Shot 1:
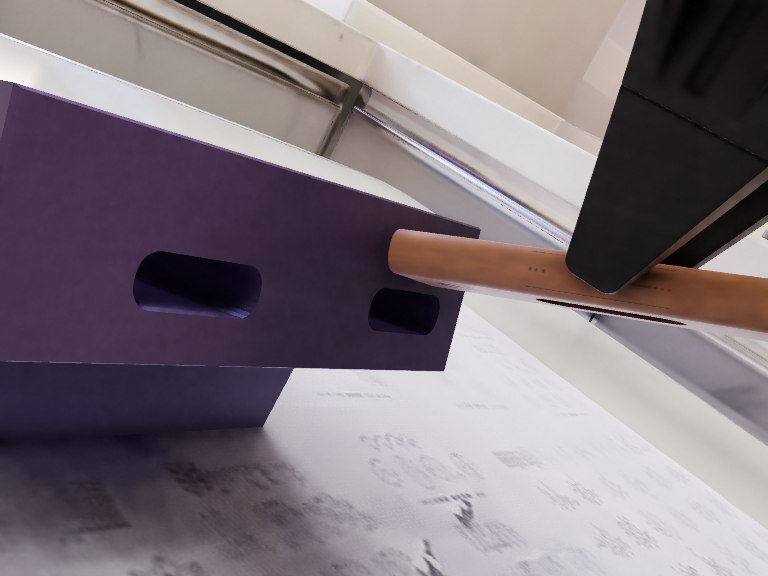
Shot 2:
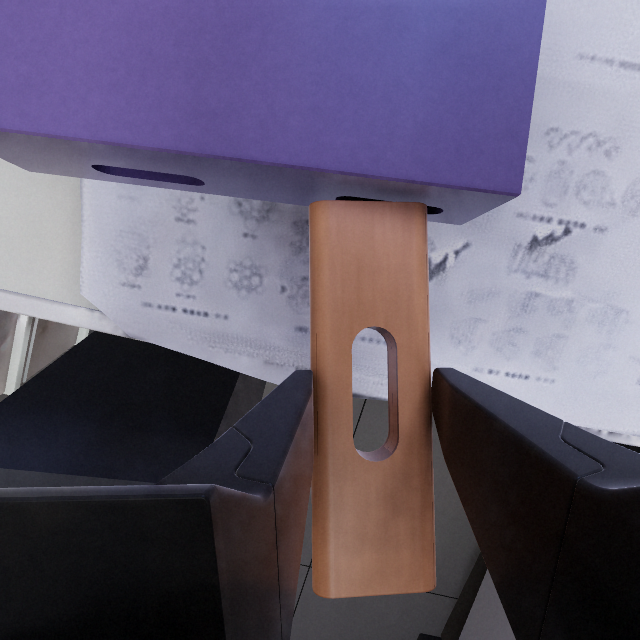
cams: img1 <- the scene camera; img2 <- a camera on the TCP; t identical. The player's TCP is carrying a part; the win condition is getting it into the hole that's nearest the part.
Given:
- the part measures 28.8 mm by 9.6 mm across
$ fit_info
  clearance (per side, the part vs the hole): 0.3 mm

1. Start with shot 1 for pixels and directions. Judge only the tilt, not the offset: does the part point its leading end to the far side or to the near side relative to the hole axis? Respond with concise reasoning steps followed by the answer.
If it were straight, the part would be seen about 57° from end-on
It's seen about 64° from end-on
Its tail end leans 64 - 57 = 7° to the far side, so its leading end points to the near side
Final answer: Near side
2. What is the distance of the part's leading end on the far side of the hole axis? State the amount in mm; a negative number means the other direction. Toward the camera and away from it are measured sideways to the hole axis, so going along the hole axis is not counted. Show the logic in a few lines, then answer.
Shot 1: leading end at [417, 258], hole at [406, 312]
Shot 2: leading end at [367, 207], hole at [389, 205]
Let g be the gap along the axis, d the offset away from shot 1's camera, and s the offset downward in shot 1
s ≈ -12.7 mm
In shot 1 it looks -1.2 mm out along the axis: 0.84 g + 0.55 d + 0.02 s = -1.2
In shot 2 it looks -5.0 mm across the axis (right is positive): 0.98 d - 0.21 s = -5.0
Solving: g = 4.0 mm, d = -7.8 mm
Final answer: -7.8
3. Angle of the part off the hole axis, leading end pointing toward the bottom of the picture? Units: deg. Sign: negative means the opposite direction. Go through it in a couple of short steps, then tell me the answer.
Leading end at [417, 258]
50 mm back along its center line: [640, 292]
If it were straight, that would be at [626, 314]
The difference has a component of 26.6 px toward the top of the picture
At about 5.09 px/mm, that's 26.6 / 5.09 = 5.2 mm
Its tail end leans asin(5.2 / 50) = 6° that way, so its leading end points toward the bottom of the picture
Final answer: +6
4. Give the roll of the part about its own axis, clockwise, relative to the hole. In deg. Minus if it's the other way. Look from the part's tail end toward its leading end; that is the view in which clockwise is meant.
+4
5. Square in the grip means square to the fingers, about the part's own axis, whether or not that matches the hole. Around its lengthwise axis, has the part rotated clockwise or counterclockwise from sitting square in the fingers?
Clockwise
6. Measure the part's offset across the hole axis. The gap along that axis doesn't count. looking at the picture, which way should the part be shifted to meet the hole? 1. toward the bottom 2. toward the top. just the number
1
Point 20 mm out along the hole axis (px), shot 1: [477, 335]
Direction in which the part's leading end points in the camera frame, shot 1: [-0.87, -0.15, 0.47]
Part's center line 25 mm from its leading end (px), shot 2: [369, 309]
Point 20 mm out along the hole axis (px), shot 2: [380, 278]
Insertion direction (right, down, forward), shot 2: [0.12, -0.99, -0.04]
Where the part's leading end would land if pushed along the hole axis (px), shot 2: [369, 190]
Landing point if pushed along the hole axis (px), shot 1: [403, 255]
